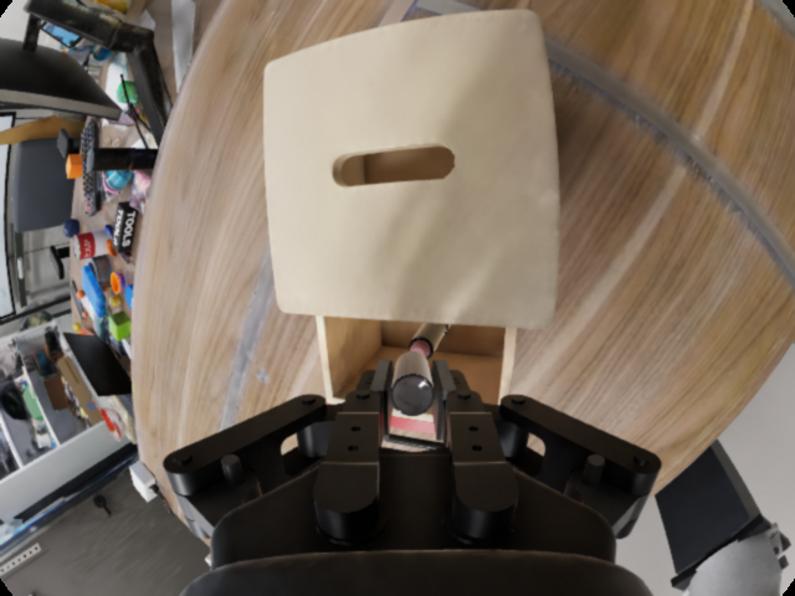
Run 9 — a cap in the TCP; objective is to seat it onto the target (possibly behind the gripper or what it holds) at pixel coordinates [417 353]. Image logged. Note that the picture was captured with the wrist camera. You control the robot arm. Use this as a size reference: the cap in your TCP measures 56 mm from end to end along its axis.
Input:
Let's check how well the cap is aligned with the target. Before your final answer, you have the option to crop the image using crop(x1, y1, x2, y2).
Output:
crop(330, 310, 460, 440)
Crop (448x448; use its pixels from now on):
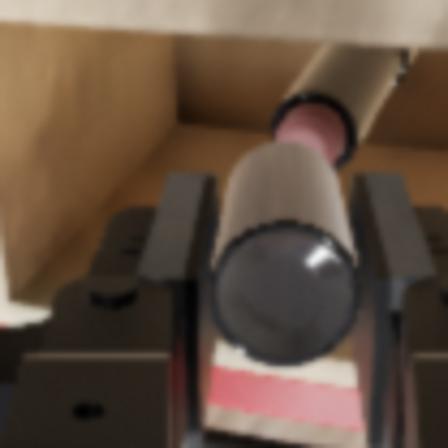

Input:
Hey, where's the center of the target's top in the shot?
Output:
[303, 150]

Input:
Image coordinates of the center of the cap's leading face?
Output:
[283, 196]

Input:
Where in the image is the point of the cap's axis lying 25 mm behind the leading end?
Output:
[284, 233]

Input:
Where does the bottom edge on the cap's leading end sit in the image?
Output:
[282, 251]

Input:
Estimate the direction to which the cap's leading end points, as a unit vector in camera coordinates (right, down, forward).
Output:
[0.04, 0.00, 1.00]

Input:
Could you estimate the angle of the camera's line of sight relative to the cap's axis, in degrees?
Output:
12.1

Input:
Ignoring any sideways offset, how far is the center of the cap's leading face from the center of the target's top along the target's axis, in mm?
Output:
12.5 mm

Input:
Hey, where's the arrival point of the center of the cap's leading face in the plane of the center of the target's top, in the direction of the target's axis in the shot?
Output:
[304, 165]

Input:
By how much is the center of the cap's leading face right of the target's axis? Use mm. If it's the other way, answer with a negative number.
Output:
+0.3

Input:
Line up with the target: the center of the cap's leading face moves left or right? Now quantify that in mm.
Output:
0.3 mm left

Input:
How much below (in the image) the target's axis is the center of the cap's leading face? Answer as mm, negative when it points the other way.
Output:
+2.9

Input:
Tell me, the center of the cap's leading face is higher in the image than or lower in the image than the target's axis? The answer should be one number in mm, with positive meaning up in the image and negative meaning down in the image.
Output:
-2.9

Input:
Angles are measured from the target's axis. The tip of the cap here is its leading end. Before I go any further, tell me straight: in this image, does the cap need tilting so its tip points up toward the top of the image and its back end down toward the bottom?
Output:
Yes

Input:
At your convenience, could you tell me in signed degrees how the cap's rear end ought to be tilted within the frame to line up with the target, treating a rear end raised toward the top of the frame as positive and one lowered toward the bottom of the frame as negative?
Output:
-15.3°

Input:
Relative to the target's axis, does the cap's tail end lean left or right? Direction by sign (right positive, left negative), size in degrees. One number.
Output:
+16.4

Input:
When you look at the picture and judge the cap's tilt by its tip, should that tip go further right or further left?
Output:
The tip should go further right.

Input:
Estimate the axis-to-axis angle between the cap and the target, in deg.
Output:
22.7
